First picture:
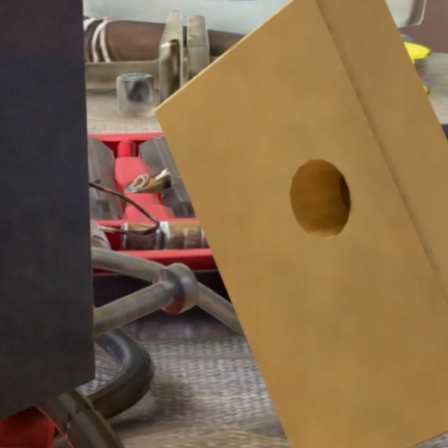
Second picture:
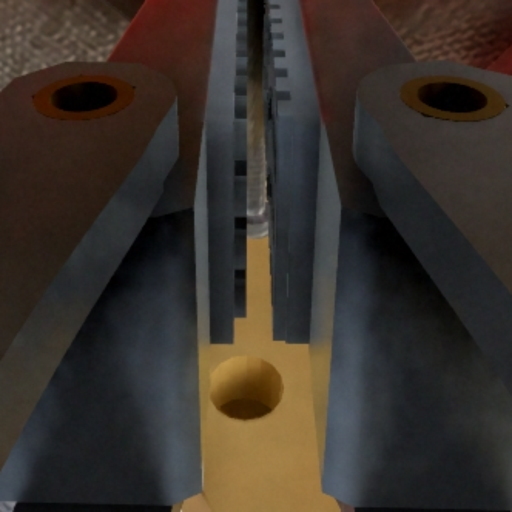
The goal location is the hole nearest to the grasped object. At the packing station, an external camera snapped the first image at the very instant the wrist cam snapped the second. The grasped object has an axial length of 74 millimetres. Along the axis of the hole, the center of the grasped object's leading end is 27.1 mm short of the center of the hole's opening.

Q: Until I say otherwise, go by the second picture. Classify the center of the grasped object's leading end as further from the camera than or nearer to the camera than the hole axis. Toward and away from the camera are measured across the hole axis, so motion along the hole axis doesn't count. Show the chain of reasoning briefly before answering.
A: The second picture: leading end at [253, 231], hole at [246, 386]
The first picture: leading end at [186, 283], hole at [319, 198]
Let g be the gap along the axis, d the offset away from the second picture's camera, and s the offset to the right in the second picture
s ≈ 0.3 mm
In the second picture it looks 23.1 mm out along the axis: 0.6 g + 0.8 d = 23.1
In the first picture it looks 7.8 mm across the axis (down is positive): 0.94 d - 0.35 s = 7.8
Solving: g = 27.3 mm, d = 8.4 mm
Final answer: further
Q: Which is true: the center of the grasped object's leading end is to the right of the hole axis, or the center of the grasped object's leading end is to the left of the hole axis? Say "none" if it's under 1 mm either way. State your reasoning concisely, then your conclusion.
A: Leading end at [253, 231], hole at [246, 386]
Gap along the axis ≈ 27.1 mm
Pushed straight in, it lands at [249, 346]
Its miss has a component of 1.5 px to the right
Scale that way ≈ 5.75 px/mm
Offset = 1.5 / 5.75 = 0.3 mm
Final answer: none
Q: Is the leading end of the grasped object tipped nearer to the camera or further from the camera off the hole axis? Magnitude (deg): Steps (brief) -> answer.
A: Leading end at [253, 231]
30 mm back along its center line: [255, 57]
If it were straight, that would be at [259, 69]
The difference has a component of 12.9 px further from the camera
At about 3.4 px/mm, that's 12.9 / 3.4 = 3.8 mm
Its rear end leans asin(3.8 / 30) = 7° that way, so its leading end points nearer to the camera
Final answer: nearer, 7°
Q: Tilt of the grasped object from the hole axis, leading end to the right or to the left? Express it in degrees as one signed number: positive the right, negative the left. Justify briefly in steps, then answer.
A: Leading end at [253, 231]
30 mm back along its center line: [255, 57]
If it were straight, that would be at [259, 69]
The difference has a component of 5.0 px to the left
At about 6.99 px/mm, that's 5.0 / 6.99 = 0.7 mm
Its rear end leans asin(0.7 / 30) = 1° that way, so its leading end points to the right
Final answer: 1
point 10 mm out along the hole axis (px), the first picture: [274, 208]
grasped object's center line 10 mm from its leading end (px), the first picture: [134, 305]
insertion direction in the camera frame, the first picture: [0.72, -0.15, 0.68]
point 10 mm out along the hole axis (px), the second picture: [247, 346]
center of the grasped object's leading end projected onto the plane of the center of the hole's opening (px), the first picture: [316, 250]
